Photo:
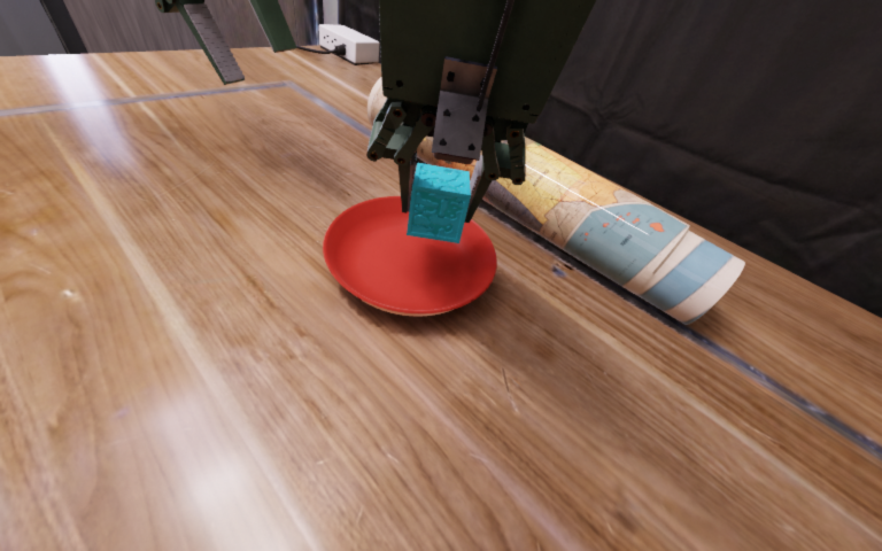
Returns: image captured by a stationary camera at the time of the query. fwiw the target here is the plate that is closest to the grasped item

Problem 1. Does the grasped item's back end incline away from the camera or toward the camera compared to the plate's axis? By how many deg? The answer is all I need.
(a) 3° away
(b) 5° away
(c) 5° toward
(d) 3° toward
b
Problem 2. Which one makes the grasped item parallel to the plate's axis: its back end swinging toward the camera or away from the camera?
Toward
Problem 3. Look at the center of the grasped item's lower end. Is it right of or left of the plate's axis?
Right
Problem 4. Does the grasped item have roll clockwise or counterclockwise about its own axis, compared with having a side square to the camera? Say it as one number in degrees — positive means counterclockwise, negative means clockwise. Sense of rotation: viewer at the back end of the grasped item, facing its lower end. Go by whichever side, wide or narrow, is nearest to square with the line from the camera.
3
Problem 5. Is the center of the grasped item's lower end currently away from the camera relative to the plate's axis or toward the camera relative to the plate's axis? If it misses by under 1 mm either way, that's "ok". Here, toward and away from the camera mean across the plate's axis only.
Away
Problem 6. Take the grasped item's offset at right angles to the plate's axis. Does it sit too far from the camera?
Yes.
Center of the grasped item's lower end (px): [434, 225]
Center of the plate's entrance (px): [413, 244]
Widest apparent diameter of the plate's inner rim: 170 px
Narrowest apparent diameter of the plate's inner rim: 111 px
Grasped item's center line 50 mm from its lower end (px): [442, 178]
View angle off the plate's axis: 50°
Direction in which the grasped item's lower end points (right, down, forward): [-0.16, 0.76, 0.63]
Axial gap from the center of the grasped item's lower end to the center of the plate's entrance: 18.5 mm
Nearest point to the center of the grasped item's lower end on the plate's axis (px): [415, 229]
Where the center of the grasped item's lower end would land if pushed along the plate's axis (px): [431, 239]
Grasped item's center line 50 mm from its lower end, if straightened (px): [443, 180]
